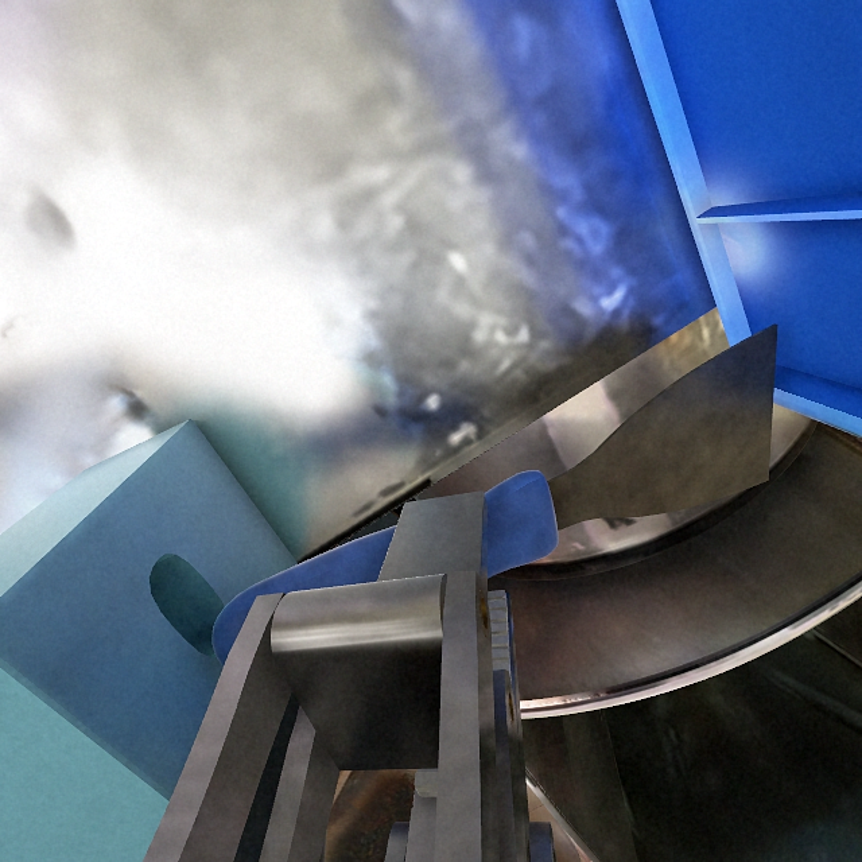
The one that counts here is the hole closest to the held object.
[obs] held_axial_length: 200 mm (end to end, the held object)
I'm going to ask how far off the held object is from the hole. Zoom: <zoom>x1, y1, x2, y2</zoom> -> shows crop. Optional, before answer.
<zoom>150, 342, 670, 862</zoom>
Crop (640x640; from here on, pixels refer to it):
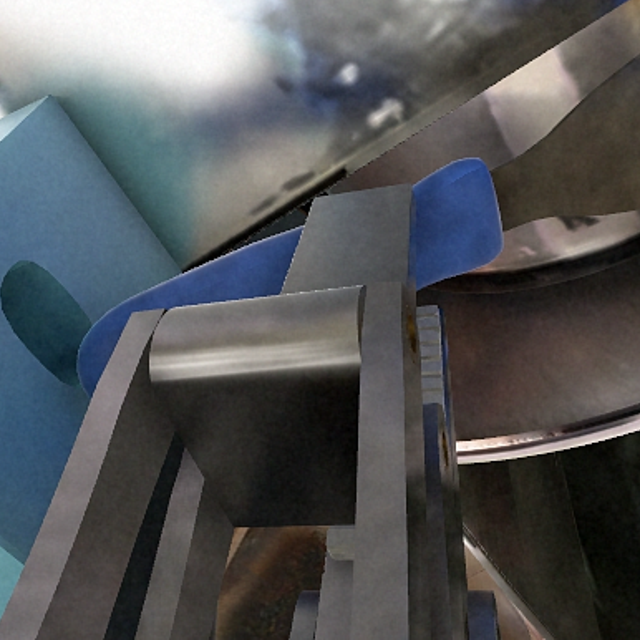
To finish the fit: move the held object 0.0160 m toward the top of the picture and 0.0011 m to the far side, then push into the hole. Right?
Not yet. Swing the held object's back end 14.0° to the near side, pivoting on its leading end. Then make that move, and push it straight in.
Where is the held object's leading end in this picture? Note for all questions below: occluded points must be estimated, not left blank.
(89, 386)
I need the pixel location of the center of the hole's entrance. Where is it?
(54, 324)
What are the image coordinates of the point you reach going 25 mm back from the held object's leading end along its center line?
(195, 338)
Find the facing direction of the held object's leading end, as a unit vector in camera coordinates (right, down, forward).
[-0.91, 0.36, -0.19]
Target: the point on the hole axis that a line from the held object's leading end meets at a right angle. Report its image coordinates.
(70, 316)
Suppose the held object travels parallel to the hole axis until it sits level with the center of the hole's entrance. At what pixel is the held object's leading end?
(72, 393)
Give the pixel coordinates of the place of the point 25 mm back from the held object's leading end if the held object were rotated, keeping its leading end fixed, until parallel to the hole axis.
(187, 341)
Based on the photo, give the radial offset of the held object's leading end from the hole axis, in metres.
0.0160 m
